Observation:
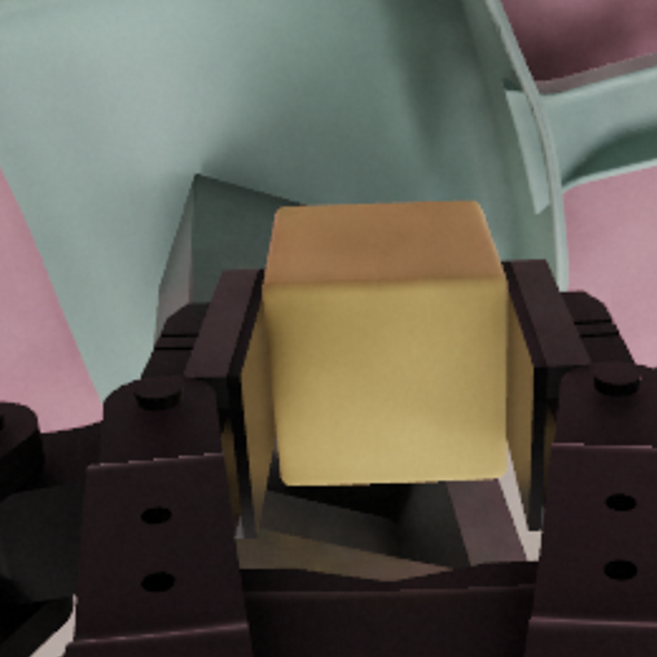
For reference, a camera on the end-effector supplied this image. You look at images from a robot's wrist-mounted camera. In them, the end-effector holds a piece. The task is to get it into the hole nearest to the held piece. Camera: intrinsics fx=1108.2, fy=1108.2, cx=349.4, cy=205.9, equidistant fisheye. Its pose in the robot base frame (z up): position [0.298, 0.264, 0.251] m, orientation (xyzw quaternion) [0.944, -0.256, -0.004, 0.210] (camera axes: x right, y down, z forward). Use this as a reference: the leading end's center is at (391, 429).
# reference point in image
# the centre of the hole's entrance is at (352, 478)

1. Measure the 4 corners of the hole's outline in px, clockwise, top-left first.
(244, 392), (432, 436), (472, 571), (251, 529)
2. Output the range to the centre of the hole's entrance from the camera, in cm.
17.7 cm
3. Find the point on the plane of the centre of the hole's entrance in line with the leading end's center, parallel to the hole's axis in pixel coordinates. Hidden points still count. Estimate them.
(365, 485)
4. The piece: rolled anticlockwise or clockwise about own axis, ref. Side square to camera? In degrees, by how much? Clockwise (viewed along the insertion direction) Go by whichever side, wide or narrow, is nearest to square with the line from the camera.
anticlockwise, 1 deg
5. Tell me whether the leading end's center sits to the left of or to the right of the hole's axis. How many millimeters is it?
right, 2.4 mm
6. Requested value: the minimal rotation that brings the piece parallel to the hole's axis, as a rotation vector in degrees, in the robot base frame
[4, -4, -22]
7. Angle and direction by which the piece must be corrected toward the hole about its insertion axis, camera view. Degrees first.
7° counterclockwise
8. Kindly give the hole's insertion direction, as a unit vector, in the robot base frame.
[-0.75, -0.66, 0.00]
